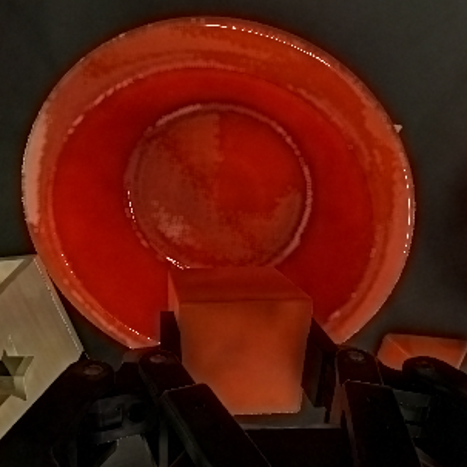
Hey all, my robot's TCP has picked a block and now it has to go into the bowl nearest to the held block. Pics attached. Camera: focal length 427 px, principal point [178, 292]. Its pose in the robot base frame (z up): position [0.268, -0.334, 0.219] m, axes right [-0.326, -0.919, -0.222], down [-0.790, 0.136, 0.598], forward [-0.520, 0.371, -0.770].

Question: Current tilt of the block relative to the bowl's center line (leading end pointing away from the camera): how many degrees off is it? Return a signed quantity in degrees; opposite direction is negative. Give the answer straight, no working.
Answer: 19
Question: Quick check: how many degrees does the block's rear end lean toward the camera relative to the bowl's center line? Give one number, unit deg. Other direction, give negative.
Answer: 19
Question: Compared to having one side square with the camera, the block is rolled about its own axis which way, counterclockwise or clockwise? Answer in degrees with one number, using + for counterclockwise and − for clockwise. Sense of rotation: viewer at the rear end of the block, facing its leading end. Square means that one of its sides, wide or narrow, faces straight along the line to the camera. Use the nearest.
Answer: -18
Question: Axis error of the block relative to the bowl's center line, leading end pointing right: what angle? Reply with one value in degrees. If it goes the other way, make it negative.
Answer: -12
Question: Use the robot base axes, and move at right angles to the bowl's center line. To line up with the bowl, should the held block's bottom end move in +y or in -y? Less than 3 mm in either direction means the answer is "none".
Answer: +y
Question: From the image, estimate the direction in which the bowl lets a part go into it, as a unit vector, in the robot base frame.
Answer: [0.00, 0.00, -1.00]
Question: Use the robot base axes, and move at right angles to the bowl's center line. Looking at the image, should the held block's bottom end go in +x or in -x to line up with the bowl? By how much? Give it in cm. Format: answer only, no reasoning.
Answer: +x, 2.7 cm
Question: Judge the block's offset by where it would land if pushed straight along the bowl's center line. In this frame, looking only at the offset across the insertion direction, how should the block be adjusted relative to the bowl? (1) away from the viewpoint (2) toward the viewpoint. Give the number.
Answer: 2
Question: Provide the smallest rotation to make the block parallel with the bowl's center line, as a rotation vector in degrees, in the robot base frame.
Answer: [-20, -10, 0]
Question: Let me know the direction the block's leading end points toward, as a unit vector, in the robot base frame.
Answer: [-0.17, 0.34, -0.92]
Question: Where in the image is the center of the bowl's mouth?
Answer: [197, 245]
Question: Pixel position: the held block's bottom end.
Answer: [219, 315]
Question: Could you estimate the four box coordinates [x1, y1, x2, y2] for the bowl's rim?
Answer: [48, 68, 374, 358]
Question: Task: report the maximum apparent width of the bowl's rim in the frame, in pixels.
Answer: 329 px
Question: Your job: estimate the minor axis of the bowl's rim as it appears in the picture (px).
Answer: 286 px
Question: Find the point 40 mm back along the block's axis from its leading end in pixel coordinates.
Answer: [234, 360]
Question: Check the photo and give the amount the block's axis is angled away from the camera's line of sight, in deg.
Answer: 26 deg
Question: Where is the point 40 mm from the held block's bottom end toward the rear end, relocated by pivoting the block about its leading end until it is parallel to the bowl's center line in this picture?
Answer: [204, 381]
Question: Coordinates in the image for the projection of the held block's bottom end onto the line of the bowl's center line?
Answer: [189, 268]
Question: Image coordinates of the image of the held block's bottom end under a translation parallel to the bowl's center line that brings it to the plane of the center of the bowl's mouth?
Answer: [225, 291]
